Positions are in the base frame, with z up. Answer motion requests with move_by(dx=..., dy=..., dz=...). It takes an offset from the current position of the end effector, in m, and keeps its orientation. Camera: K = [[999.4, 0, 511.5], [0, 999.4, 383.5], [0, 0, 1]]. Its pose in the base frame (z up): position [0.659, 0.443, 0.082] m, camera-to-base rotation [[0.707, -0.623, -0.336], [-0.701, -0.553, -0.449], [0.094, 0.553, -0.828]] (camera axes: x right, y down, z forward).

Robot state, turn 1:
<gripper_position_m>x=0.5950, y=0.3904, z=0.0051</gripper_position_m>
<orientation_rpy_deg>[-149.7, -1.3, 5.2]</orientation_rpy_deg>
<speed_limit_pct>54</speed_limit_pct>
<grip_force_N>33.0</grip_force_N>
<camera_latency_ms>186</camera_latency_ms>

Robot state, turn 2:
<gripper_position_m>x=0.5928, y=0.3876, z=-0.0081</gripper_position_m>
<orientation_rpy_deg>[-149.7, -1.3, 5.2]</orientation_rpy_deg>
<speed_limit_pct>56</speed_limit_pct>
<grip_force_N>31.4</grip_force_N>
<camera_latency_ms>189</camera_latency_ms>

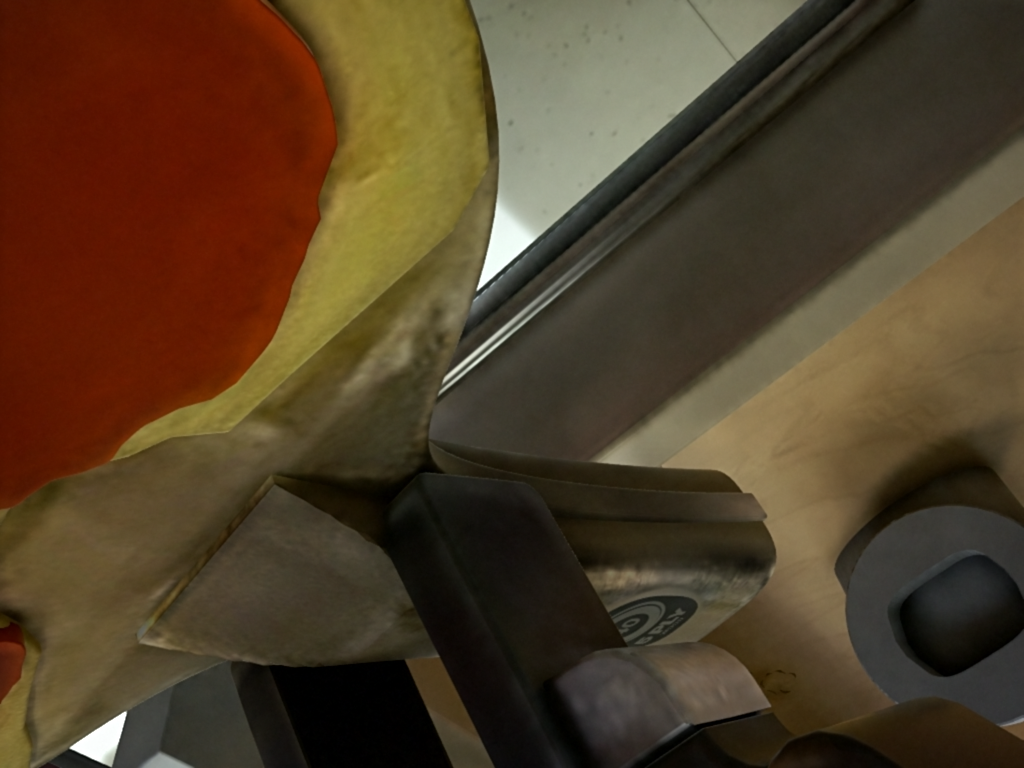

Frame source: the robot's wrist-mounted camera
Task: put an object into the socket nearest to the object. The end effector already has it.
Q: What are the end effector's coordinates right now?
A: x=0.5928, y=0.3876, z=-0.0081

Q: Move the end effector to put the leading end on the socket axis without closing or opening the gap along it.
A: move_by(dx=0.0094, dy=-0.0030, dz=0.0058)

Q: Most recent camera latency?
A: 189 ms

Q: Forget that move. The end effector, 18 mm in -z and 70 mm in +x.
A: move_by(dx=0.0700, dy=0.0000, dz=-0.0180)

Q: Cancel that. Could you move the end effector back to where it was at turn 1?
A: move_by(dx=0.0022, dy=0.0028, dz=0.0132)
